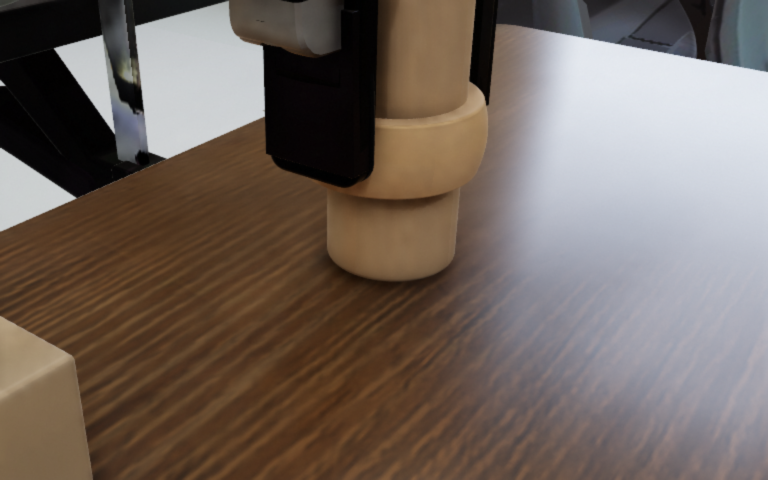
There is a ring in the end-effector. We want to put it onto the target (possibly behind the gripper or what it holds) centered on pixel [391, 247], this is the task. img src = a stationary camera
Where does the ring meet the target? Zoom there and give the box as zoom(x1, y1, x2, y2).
zoom(270, 80, 540, 350)
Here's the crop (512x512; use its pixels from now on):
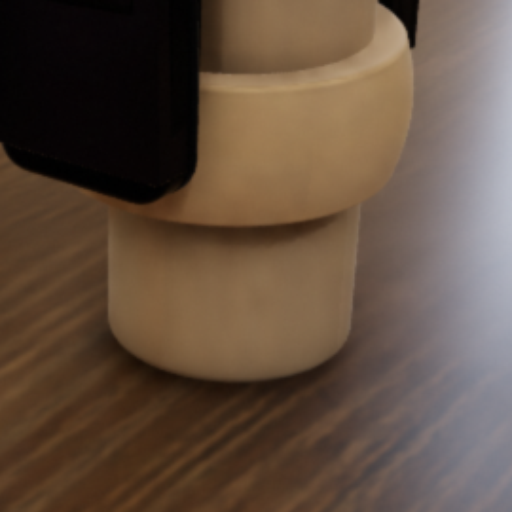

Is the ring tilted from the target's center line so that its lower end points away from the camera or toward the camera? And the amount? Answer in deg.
0 degrees

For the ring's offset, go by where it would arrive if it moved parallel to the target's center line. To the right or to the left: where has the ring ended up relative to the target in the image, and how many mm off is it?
To the left, 1.9 mm

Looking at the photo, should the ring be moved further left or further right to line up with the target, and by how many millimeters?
Further right, 1.9 mm
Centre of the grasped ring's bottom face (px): (220, 152)
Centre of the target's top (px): (229, 317)
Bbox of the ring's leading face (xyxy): [43, 87, 396, 230]
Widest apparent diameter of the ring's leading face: 354 px
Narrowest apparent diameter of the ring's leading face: 141 px
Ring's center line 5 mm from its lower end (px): (222, 112)
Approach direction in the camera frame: [-0.04, 0.88, 0.47]
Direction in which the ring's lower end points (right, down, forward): [-0.04, 0.88, 0.48]
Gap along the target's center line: 21.5 mm
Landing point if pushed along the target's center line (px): (214, 316)
